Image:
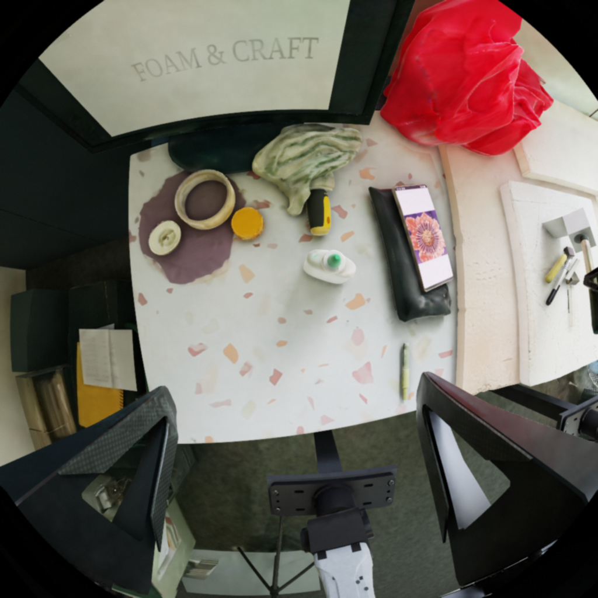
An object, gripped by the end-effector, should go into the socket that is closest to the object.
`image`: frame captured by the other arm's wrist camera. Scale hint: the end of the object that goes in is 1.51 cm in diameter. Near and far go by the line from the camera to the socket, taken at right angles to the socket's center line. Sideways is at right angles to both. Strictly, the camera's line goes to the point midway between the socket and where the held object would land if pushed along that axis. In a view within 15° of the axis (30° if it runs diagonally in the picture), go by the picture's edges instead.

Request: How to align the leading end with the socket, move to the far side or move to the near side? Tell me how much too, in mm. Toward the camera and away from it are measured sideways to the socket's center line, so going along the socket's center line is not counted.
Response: Hard to tell from this view: probably between 2.0 mm to the near side and 8.0 mm to the far side. A closer look or another angle would help.
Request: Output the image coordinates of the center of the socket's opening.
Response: (579, 238)
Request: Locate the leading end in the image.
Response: (583, 237)
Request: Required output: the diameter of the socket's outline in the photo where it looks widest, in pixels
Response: 12 px
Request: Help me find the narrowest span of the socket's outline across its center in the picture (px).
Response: 9 px
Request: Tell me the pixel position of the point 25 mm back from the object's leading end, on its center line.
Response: (586, 249)
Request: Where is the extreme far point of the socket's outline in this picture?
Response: (580, 243)
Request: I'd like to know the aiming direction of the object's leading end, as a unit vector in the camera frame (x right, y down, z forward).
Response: [0.38, -0.86, 0.35]
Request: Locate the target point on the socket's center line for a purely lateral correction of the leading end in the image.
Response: (580, 240)
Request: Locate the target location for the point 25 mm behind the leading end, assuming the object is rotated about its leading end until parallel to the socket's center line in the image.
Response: (587, 249)
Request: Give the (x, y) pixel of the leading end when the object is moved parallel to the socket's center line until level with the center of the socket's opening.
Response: (583, 235)
